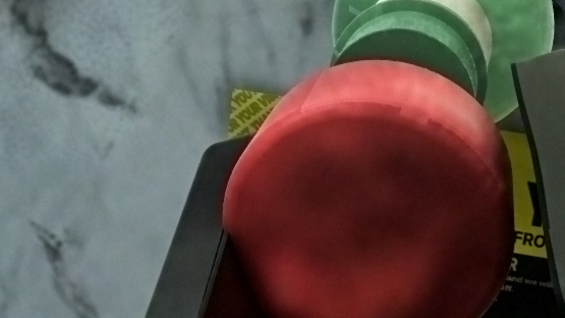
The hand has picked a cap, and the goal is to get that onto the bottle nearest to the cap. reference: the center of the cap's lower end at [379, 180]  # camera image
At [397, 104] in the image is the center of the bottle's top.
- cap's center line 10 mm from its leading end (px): [367, 225]
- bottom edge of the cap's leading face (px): [379, 296]
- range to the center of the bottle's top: 13.2 cm
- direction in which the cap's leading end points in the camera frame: [0.18, -0.30, 0.94]
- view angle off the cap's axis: 25°
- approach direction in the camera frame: [0.16, -0.18, 0.97]
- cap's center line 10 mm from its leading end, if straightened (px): [370, 212]
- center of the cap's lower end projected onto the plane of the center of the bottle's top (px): [400, 105]

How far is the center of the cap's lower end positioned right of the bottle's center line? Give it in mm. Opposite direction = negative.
0

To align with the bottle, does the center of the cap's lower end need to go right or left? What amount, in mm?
0 mm

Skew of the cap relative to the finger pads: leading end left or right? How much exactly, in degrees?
1° right

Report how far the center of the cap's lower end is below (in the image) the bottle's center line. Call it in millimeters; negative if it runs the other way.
0

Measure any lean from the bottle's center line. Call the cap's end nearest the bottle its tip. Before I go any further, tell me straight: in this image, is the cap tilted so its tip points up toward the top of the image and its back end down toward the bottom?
Yes

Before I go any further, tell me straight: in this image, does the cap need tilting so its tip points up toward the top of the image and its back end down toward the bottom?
No
